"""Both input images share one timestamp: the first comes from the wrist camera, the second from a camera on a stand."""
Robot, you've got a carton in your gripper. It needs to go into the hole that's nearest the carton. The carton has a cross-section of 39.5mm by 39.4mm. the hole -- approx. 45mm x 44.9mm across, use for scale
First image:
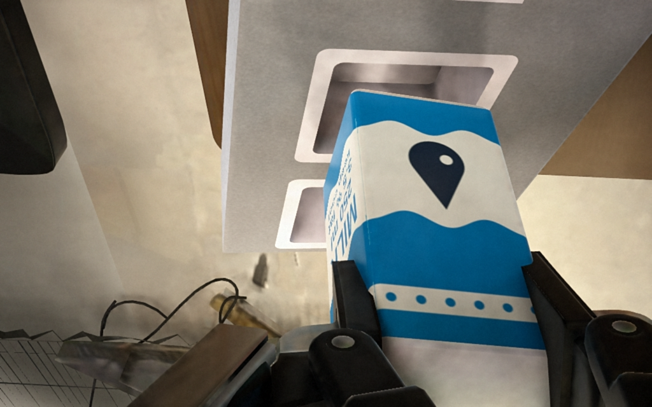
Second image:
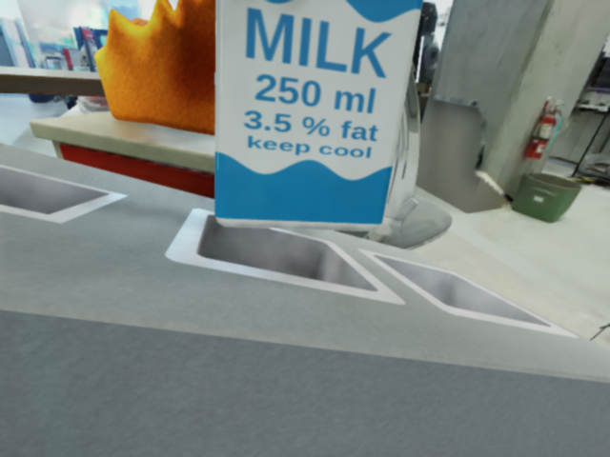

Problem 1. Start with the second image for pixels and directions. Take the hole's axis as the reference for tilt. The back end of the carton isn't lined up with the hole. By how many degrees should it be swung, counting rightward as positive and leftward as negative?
+12°

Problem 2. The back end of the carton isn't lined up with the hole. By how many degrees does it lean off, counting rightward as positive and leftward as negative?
-12°

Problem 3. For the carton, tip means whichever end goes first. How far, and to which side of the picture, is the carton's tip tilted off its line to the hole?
12° to the right

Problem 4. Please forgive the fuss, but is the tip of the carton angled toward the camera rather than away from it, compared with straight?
No

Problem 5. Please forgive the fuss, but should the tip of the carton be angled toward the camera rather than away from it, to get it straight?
Yes

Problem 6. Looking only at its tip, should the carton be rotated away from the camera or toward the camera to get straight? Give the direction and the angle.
Toward the camera, 8°
